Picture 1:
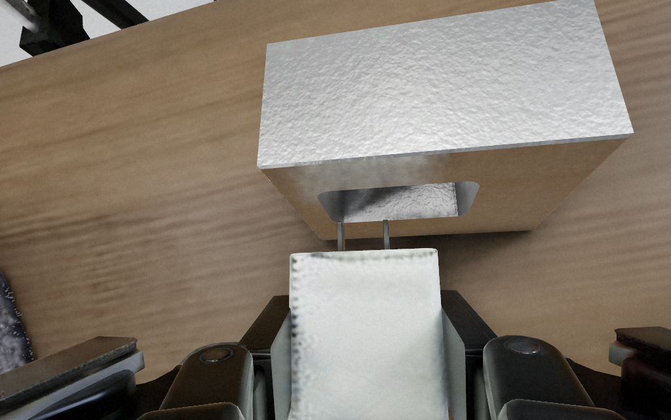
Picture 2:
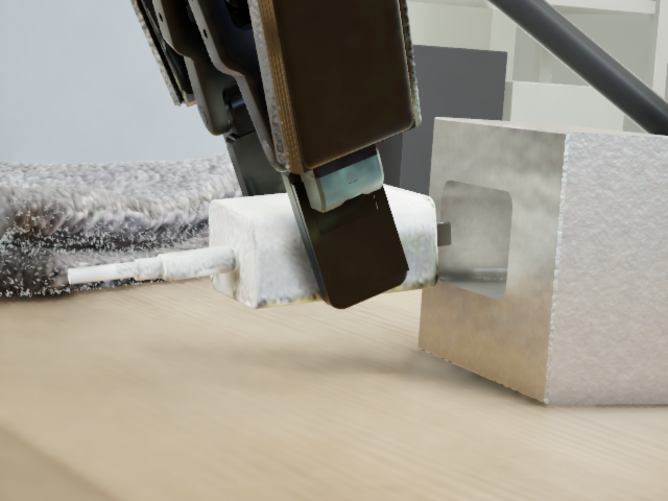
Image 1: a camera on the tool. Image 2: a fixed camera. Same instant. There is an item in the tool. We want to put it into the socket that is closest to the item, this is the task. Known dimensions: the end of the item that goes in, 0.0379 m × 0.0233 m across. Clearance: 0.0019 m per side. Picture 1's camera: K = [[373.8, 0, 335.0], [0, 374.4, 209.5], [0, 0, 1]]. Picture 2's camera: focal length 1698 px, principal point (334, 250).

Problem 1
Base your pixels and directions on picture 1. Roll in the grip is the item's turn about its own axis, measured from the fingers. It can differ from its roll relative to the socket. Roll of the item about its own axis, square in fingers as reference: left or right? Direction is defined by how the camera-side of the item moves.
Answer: left
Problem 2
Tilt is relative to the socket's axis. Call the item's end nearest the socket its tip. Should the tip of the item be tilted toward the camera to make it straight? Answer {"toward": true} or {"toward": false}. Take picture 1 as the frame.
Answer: {"toward": false}
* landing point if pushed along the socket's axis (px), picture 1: (362, 206)
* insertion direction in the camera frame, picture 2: [0.93, 0.03, 0.35]
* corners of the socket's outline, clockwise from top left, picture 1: (313, 192), (482, 180), (467, 216), (333, 223)
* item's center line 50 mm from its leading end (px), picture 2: (256, 250)
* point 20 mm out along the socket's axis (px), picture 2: (400, 236)
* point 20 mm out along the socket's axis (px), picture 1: (400, 275)
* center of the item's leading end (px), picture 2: (440, 230)
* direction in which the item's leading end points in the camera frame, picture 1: [-0.02, -0.98, 0.21]
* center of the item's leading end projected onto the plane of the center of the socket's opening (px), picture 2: (457, 230)
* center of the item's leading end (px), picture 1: (363, 222)
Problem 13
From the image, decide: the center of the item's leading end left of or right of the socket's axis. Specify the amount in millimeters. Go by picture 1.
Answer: left, 9.6 mm
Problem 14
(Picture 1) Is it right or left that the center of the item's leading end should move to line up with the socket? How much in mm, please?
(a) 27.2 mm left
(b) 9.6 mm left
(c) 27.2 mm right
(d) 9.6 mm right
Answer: d
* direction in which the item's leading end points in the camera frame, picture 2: [0.94, -0.10, 0.33]
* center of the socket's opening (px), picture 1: (396, 205)
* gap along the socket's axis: 4.9 mm
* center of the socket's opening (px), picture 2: (472, 238)
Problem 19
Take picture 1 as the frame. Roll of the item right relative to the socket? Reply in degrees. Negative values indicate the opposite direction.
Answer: +1
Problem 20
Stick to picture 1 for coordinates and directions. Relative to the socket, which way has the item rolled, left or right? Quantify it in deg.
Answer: right, 1 degree
